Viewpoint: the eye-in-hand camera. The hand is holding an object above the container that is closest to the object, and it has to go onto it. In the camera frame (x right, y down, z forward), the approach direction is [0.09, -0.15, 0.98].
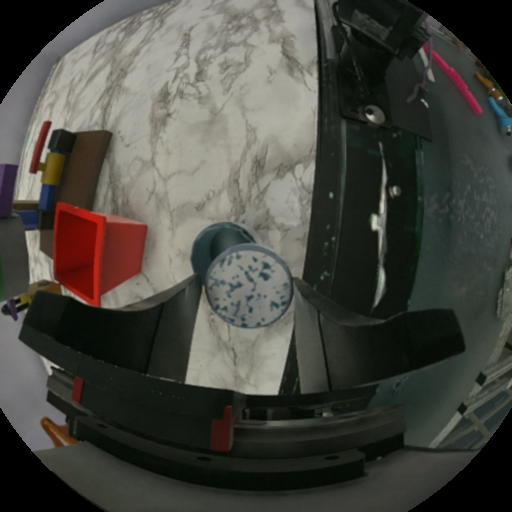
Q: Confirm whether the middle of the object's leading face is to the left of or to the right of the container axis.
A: Right
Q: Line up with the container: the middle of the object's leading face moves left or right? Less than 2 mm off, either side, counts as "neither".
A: Left
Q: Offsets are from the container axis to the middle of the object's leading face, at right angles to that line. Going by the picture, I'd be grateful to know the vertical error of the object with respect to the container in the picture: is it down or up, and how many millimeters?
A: Down, 16.8 mm
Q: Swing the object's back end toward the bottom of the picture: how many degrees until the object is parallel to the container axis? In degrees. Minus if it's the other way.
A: -2
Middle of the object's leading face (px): (249, 286)
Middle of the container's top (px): (222, 260)
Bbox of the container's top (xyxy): [189, 224, 257, 293]
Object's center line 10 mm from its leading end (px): (248, 290)
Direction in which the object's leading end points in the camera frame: [0.03, -0.19, 0.98]
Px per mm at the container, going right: 1.2
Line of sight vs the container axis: 17°
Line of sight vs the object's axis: 19°
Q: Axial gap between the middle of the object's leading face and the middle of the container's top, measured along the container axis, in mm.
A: Can't tell exactly at this size: probably 5 to 23 mm. A closer look would settle it.
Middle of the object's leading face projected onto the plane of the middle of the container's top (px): (251, 280)
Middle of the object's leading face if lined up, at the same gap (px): (217, 263)
